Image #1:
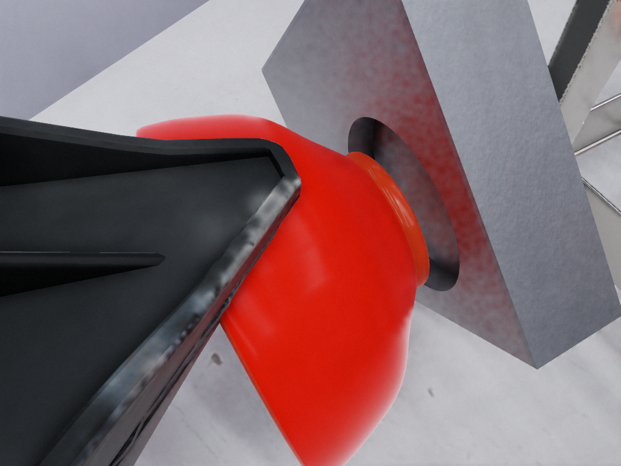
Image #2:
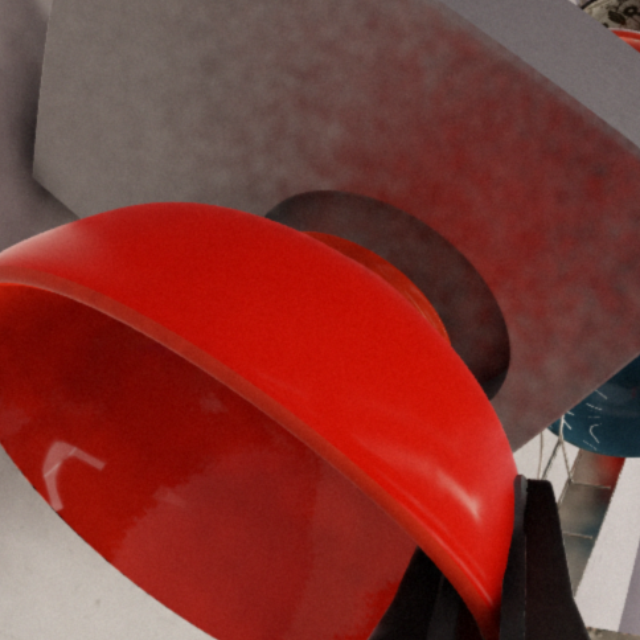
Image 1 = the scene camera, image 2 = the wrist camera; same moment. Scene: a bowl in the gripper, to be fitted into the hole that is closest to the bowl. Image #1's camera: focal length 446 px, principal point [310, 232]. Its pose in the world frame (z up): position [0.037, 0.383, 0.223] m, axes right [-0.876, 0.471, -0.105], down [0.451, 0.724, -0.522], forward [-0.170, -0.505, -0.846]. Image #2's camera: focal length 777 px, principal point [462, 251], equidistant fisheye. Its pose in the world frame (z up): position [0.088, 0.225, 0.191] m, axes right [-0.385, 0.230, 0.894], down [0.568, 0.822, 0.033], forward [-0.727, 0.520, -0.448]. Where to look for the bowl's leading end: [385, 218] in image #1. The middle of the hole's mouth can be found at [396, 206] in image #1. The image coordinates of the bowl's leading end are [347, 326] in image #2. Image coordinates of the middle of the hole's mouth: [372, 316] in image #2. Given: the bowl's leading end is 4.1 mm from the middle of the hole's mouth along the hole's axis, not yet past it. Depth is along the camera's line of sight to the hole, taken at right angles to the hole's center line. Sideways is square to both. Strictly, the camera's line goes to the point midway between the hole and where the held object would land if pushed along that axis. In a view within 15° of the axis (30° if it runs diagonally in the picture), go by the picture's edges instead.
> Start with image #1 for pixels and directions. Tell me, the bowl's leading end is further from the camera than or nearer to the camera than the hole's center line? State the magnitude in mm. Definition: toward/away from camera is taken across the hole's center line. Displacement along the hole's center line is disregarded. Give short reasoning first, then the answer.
Image #1: leading end at [385, 218], hole at [396, 206]
Image #2: leading end at [347, 326], hole at [372, 316]
Let g be the gap along the axis, d the offset away from image #1's camera, and s the offset downward in image #1
s ≈ 1.7 mm
In image #1 it looks 5.1 mm out along the axis: 0.93 g + 0.36 d = 5.1
In image #2 it looks -3.0 mm across the axis (right is positive): -0.96 d + 0.28 s = -3.0
Solving: g = 4.1 mm, d = 3.6 mm
Final answer: Further, 3.6 mm
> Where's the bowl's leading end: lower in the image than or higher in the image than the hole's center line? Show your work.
Leading end at [385, 218], hole at [396, 206]
Gap along the axis ≈ 4.1 mm
Pushed straight in, it lands at [395, 213]
Its miss has a component of 5.1 px toward the bottom of the picture
Scale that way ≈ 3.02 px/mm
Offset = 5.1 / 3.02 = 1.7 mm
Final answer: Lower
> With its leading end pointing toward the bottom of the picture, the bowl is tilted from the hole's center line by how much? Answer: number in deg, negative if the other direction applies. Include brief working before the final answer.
Leading end at [385, 218]
50 mm back along its center line: [250, 290]
If it were straight, that would be at [250, 289]
The difference has a component of 0.6 px toward the bottom of the picture
At about 3.19 px/mm, that's 0.6 / 3.19 = 0.2 mm
Its tail end leans asin(0.2 / 50) = 0° that way
Final answer: 0
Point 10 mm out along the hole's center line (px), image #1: [370, 220]
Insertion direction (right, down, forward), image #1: [0.88, -0.45, 0.17]
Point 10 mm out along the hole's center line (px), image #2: [349, 347]
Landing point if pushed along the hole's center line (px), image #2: [356, 314]
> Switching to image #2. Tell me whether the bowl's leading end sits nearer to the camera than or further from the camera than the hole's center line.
Further
